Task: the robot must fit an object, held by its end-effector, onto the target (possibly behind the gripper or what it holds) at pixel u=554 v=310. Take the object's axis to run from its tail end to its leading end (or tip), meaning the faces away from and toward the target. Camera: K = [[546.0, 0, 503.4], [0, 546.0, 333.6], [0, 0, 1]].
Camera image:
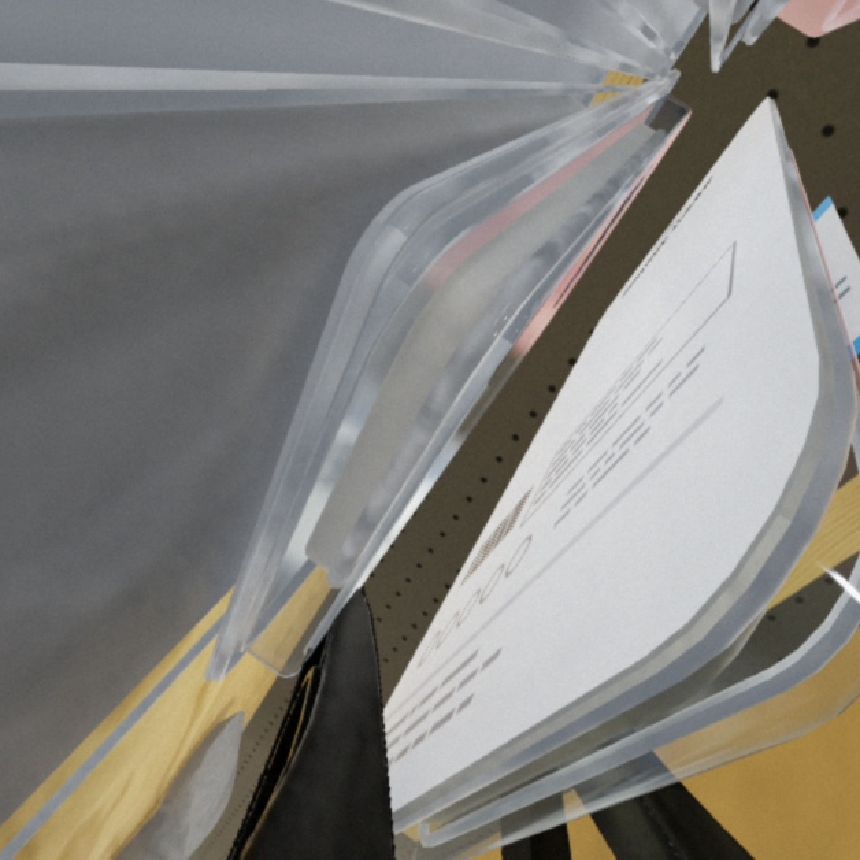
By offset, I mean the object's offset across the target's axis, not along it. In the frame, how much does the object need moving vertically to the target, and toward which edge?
5.1 mm, toward the bottom edge
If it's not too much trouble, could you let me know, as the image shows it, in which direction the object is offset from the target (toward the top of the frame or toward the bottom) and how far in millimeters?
Toward the top of the frame, 5.1 mm
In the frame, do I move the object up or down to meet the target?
down
